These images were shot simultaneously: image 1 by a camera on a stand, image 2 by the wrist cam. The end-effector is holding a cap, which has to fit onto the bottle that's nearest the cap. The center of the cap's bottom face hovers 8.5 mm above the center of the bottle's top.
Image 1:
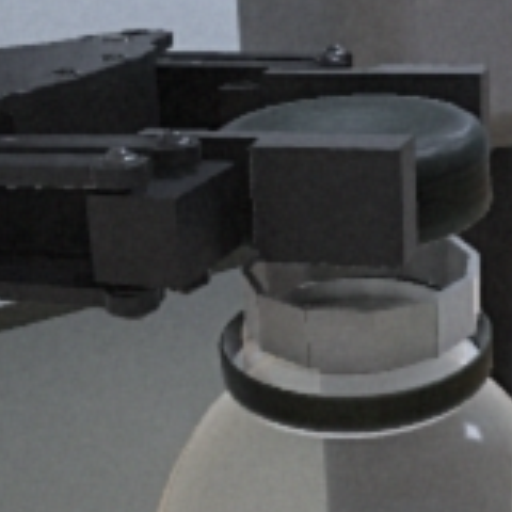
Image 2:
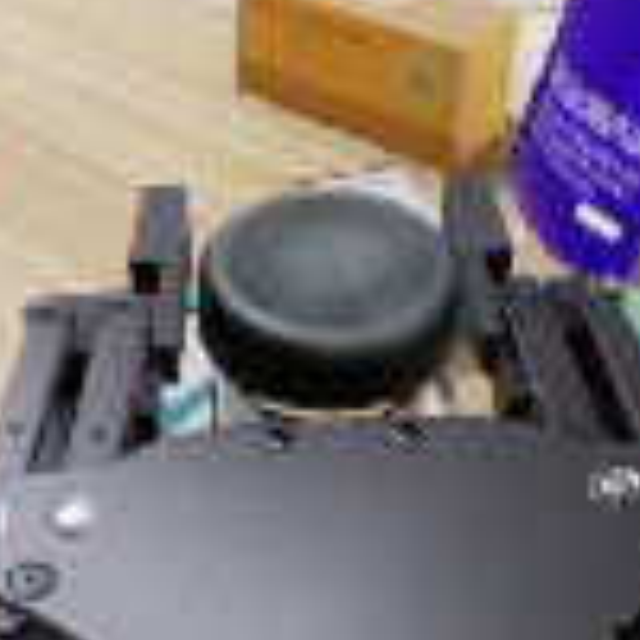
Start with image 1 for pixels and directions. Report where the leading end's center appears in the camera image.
[349, 207]
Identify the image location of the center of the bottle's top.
[360, 262]
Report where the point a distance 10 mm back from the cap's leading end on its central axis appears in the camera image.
[345, 141]
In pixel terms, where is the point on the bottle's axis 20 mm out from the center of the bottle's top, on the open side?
[355, 132]
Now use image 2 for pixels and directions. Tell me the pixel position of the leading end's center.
[327, 318]
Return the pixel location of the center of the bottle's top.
[326, 350]
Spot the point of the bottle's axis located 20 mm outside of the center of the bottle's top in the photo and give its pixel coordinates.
[334, 257]
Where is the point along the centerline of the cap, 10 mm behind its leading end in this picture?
[331, 272]
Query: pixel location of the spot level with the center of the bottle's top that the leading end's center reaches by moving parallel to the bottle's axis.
[324, 356]
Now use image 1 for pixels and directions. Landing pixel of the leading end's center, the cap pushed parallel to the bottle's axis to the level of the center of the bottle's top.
[352, 260]
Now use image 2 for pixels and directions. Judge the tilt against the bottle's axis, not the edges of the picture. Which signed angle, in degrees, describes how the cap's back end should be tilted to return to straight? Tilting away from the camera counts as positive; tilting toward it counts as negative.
+2°
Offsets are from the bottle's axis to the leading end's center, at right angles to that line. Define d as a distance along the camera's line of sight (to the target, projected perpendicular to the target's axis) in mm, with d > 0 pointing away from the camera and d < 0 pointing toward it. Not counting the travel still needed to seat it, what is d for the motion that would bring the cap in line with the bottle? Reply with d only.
1.5
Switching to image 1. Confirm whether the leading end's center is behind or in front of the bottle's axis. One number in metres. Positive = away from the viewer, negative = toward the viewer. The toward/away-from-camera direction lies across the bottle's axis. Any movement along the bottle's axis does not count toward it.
0.0009
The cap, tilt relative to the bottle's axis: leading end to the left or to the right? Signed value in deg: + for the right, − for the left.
1
